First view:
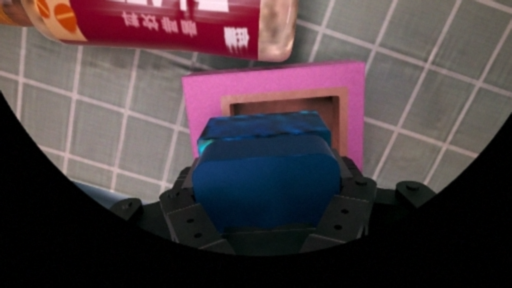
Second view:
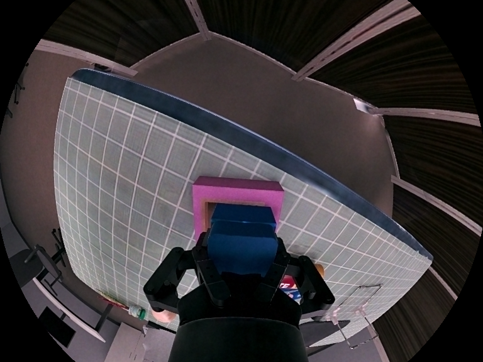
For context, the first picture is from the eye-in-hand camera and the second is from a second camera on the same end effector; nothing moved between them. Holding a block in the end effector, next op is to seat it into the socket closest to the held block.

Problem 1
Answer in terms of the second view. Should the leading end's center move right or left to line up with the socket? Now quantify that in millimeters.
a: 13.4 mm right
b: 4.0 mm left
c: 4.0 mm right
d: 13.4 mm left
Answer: d
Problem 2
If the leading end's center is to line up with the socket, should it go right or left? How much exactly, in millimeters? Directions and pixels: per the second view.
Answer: 13.4 mm left
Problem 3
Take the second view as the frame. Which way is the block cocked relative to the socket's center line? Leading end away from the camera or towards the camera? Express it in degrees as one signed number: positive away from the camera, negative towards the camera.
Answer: +3
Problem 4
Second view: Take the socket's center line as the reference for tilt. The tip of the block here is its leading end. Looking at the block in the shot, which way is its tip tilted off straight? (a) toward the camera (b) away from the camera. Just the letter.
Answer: b
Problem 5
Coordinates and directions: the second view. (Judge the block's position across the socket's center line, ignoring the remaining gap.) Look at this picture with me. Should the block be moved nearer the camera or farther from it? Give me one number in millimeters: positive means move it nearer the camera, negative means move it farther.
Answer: -4.0 mm
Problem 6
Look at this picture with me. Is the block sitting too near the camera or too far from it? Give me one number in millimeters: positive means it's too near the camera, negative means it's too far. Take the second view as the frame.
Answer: +4.0 mm
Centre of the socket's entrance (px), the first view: [286, 151]
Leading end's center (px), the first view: [266, 163]
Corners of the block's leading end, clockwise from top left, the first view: [208, 117], [316, 109], [317, 204], [221, 210]
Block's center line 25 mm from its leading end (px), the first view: [266, 182]
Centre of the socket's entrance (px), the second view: [231, 227]
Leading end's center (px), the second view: [241, 228]
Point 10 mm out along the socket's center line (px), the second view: [230, 231]
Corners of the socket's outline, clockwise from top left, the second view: [204, 201], [260, 205], [254, 247], [206, 244]
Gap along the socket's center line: 6.9 mm
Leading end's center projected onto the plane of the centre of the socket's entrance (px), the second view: [241, 225]
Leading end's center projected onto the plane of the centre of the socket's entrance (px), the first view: [266, 159]
